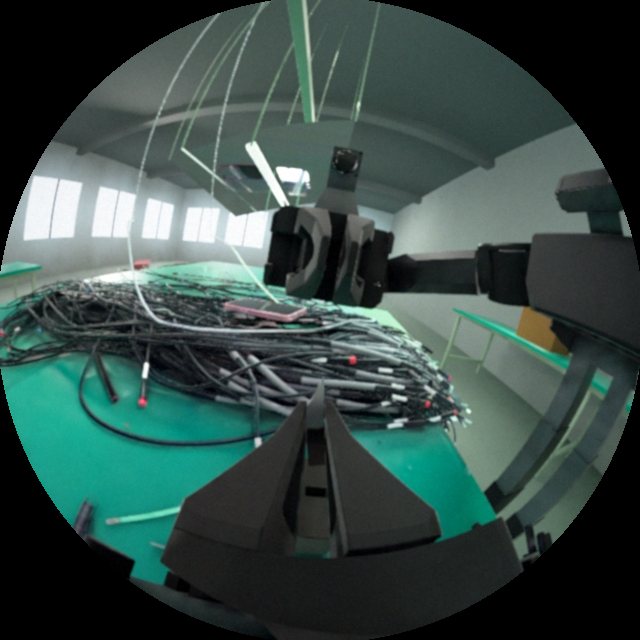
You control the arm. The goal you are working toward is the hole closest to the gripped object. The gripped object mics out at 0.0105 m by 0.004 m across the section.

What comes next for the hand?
Swing the gripped object's top 9.7° to the right and 6.2° away from the viewer, pivoting on its bottom. Turn it 7.1° clockwise, as seen from its top. Move the gripped object 5.4 mm to the right and 5.5 mm toward the viewer. Then guide it straight in.
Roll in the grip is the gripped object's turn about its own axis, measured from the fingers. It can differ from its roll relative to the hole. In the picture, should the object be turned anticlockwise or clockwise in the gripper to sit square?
clockwise
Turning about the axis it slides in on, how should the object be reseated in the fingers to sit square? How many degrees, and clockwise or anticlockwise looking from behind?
7.4 degrees clockwise
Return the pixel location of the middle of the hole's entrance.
[316, 492]
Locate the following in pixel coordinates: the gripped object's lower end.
[317, 464]
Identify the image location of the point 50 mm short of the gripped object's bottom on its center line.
[315, 401]
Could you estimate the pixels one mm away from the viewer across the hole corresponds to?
1.2
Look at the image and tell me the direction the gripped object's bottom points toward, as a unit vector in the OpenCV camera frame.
[0.00, 0.95, 0.32]
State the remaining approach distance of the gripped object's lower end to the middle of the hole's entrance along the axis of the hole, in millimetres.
22.9 mm
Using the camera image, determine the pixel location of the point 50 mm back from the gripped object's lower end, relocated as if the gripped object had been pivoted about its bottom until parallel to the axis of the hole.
[336, 399]
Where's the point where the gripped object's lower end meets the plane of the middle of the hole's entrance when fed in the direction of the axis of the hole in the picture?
[310, 483]
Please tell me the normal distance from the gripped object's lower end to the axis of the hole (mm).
7.7 mm
